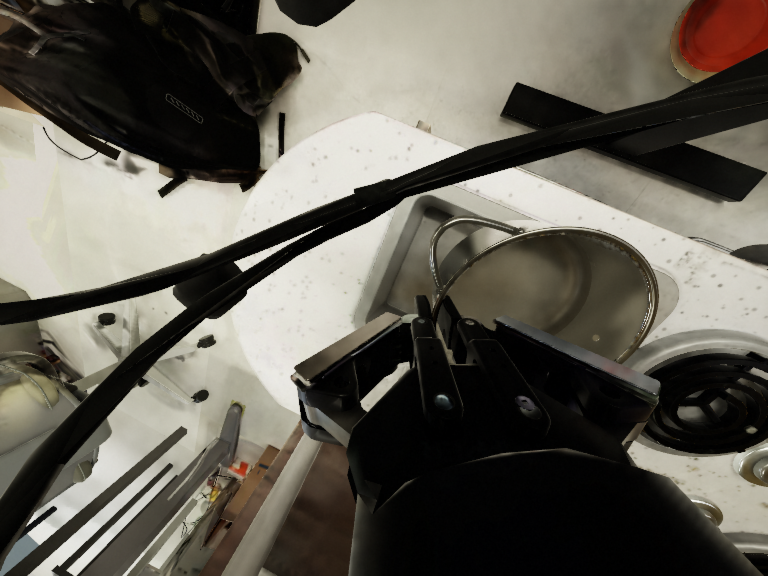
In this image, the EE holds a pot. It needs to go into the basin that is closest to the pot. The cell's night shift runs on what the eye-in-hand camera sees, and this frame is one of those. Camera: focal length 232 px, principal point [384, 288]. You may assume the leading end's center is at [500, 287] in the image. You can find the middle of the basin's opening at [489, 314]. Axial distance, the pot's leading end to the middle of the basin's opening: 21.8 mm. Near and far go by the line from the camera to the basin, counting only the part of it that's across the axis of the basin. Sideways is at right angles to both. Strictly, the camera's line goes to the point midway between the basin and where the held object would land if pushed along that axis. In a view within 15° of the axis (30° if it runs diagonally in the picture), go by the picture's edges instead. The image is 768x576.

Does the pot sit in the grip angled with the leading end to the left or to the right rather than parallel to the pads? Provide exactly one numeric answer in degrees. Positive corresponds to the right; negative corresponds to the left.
+5
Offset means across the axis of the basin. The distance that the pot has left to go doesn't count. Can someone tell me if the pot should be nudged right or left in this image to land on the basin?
It should be nudged left.
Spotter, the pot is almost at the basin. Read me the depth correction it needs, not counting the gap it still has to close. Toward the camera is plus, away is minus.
-29 mm
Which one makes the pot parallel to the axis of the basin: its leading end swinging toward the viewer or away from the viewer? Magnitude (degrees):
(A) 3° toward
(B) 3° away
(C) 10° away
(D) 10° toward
C
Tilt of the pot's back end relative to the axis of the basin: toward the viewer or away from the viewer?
Away
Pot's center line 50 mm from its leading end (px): [524, 320]
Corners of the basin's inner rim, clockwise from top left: [419, 190], [665, 295], [547, 417], [361, 328]
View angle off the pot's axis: 33°
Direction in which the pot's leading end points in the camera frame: [0.12, -0.46, 0.88]
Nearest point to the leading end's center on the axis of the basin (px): [494, 324]
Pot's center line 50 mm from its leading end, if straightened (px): [519, 310]
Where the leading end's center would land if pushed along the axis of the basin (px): [495, 280]
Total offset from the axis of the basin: 36 mm
